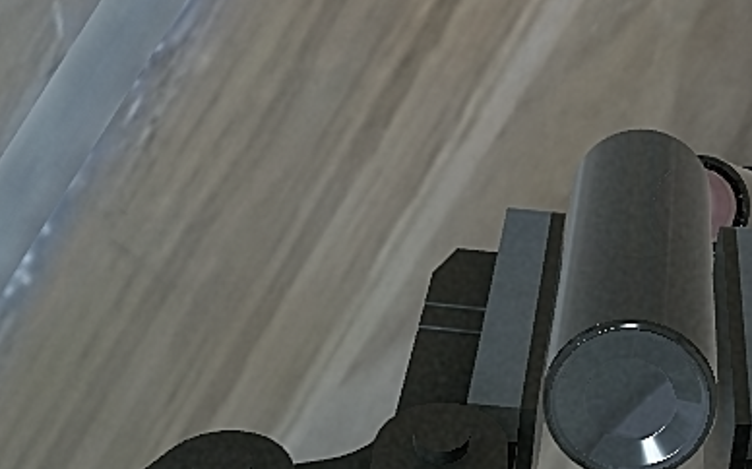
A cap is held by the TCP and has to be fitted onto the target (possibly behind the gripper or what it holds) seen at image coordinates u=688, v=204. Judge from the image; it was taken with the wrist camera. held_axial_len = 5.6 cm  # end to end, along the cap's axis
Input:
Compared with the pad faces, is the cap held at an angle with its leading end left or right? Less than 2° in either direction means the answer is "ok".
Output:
ok
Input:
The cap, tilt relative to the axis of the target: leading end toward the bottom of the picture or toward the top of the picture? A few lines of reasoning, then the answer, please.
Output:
Leading end at (641, 194)
50 mm back along its center line: (631, 374)
If it were straight, that would be at (525, 167)
The difference has a component of 206.4 px toward the bottom of the picture
At about 9.63 px/mm, that's 206.4 / 9.63 = 21.4 mm
Its back end leans asin(21.4 / 50) = 25° that way, so its leading end points toward the top of the picture
So: up
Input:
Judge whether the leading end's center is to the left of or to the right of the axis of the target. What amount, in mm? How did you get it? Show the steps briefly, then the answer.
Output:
Leading end at (641, 194), target at (688, 204)
Gap along the axis ≈ 27.9 mm
Pushed straight on, it lands at (686, 205)
Its miss has a component of 1.8 px left
Scale that way ≈ 6.52 px/mm
Offset = 1.8 / 6.52 = 0.3 mm
So: 0.3 mm left
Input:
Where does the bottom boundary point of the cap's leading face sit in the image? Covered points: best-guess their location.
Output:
(641, 258)
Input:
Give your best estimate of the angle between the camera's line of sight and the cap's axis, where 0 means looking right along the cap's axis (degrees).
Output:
22
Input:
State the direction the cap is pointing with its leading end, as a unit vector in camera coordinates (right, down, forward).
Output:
[-0.02, -0.23, 0.97]
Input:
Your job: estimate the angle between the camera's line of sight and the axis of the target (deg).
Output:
13
